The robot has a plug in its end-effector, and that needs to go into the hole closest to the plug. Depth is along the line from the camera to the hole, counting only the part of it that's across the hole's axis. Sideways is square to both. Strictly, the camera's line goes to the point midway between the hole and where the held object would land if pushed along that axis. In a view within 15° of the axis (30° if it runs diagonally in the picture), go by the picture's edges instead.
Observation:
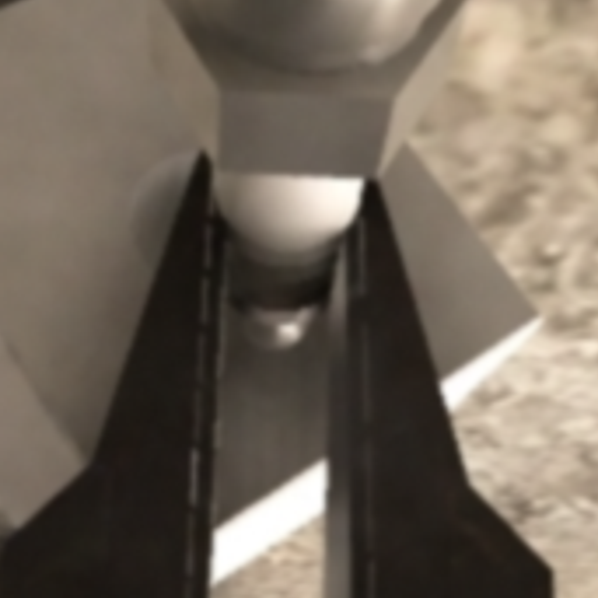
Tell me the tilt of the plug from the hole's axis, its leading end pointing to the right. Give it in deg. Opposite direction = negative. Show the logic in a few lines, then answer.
Leading end at [273, 321]
30 mm back along its center line: [294, 122]
If it were straight, that would be at [378, 139]
The difference has a component of 83.5 px to the left
At about 15.26 px/mm, that's 83.5 / 15.26 = 5.5 mm
Its tail end leans asin(5.5 / 30) = 11° that way, so its leading end points to the right
Answer: +11
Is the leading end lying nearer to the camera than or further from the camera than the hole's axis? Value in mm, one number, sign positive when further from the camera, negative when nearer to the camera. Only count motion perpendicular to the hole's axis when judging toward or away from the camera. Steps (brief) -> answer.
Leading end at [273, 321], hole at [210, 221]
Gap along the axis ≈ 2.9 mm
Pushed straight in, it lands at [265, 334]
Its miss has a component of 77.5 px nearer to the camera
Scale that way ≈ 9.8 px/mm
Offset = 77.5 / 9.8 = 7.9 mm
Answer: -7.9
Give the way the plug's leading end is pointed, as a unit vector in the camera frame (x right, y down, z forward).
[-0.08, 0.47, 0.88]
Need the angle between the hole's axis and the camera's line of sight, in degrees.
30°
